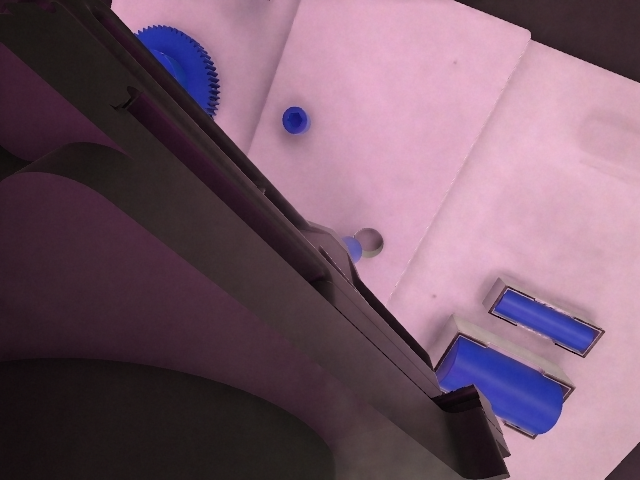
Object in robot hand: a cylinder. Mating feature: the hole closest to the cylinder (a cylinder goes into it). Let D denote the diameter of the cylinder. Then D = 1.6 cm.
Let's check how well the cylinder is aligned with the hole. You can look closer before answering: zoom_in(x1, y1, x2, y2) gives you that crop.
zoom_in(300, 200, 420, 320)
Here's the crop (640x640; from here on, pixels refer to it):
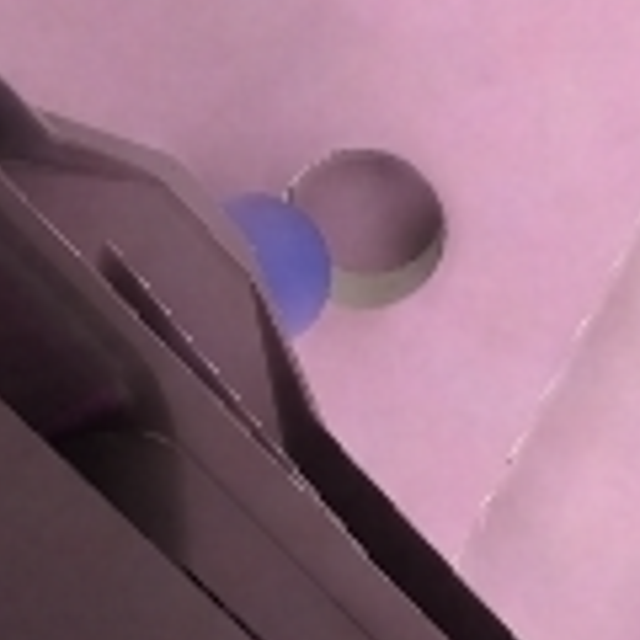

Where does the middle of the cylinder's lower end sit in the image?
(256, 270)

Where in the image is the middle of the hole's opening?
(361, 230)

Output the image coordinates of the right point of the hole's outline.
(444, 234)

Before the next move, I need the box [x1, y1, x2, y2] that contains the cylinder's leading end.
[182, 192, 332, 348]

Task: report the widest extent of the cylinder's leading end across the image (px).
156

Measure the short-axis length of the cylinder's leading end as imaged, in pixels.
148

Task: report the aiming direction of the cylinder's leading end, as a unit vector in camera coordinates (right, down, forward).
[0.36, -0.07, 0.93]

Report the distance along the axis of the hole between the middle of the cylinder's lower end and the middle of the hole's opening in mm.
Unclear when looking along the axis: roughly 0 to 15 mm. A look from the side would settle it.

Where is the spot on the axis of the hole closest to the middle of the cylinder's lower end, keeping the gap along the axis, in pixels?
(358, 241)

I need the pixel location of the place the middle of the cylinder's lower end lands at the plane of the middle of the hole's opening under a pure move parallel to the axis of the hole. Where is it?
(261, 258)

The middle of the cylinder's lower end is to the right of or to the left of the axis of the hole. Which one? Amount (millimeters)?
10.2 mm left

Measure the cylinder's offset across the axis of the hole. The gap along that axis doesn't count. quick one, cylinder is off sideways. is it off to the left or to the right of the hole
to the left

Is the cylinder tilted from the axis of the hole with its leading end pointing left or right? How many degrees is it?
Hard to tell from this view: probably between 9.0° left and 25.0° right. I'd look again from closer, or from another side.

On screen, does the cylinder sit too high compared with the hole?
No

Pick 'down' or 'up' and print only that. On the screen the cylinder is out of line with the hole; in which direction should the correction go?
up

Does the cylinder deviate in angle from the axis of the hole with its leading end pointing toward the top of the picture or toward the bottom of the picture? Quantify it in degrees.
Can't tell exactly from this view: probably between 10.0° up and 24.0° down. I'd look again from closer, or from another side.
